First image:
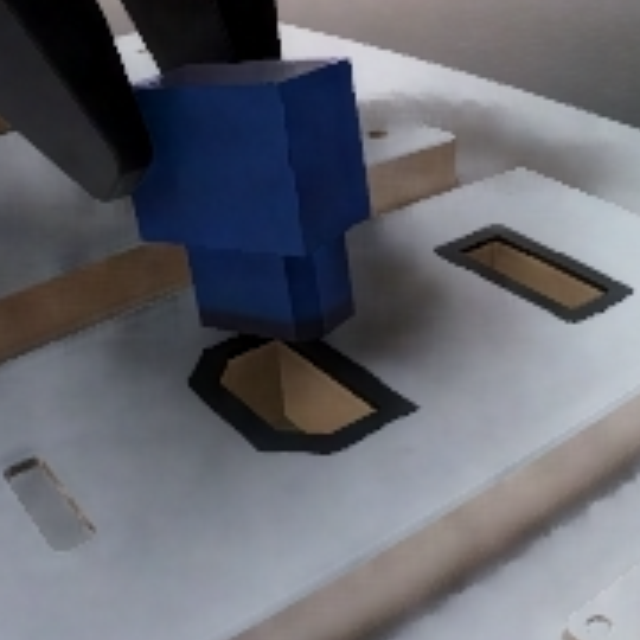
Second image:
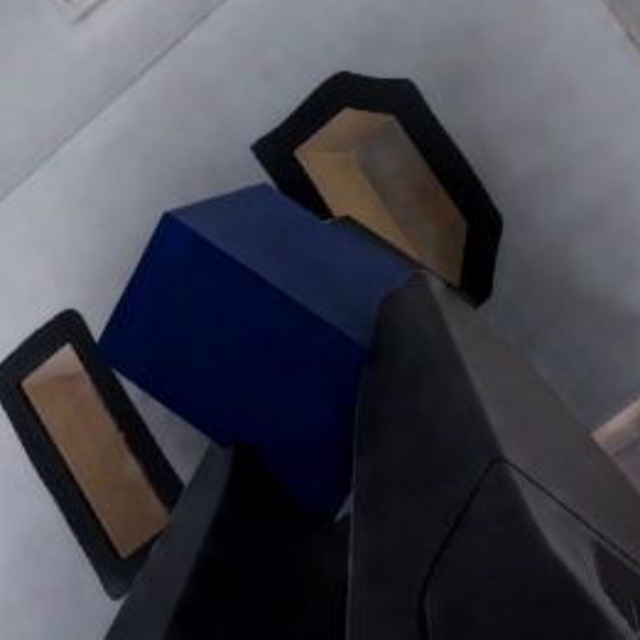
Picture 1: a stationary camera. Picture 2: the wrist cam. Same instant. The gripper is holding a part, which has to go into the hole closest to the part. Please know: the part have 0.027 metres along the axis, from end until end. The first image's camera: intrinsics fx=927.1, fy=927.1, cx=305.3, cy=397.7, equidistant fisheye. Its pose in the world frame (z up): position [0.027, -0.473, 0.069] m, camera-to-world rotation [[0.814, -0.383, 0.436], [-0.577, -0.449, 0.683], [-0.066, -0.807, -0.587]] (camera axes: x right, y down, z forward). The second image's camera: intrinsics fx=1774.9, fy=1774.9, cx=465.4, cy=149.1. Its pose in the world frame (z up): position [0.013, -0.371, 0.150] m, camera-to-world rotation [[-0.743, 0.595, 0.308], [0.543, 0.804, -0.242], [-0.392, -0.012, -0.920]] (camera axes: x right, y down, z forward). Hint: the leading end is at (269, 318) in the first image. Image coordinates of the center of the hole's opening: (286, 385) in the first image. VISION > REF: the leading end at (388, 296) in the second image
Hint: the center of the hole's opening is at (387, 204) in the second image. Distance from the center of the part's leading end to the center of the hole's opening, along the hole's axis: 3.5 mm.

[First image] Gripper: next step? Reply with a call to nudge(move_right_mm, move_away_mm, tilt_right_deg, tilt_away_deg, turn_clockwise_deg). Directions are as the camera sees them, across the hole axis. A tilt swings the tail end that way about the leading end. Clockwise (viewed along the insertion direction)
nudge(1.1, -7.6, 4, -7, 0)

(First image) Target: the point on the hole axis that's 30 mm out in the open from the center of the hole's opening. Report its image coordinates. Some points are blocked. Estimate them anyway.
(260, 100)

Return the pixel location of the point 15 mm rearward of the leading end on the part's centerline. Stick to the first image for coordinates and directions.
(246, 184)

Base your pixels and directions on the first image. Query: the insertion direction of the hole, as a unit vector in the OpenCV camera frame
[0.07, 0.81, 0.59]

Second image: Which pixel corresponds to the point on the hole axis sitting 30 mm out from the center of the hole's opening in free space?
(198, 211)

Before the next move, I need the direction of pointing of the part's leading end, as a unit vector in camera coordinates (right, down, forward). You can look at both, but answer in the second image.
[0.32, -0.10, 0.94]

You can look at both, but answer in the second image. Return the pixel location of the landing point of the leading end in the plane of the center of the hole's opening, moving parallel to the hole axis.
(406, 293)

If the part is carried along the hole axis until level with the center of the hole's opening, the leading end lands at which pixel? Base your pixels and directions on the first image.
(272, 346)

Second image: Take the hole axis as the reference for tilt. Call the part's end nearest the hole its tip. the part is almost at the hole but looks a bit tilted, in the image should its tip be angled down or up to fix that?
its tip should be angled down.

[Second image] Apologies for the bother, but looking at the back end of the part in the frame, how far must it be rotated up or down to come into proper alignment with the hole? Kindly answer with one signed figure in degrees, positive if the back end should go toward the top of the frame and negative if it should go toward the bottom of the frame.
+7°

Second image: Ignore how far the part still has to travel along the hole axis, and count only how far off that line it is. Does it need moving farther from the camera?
Yes.
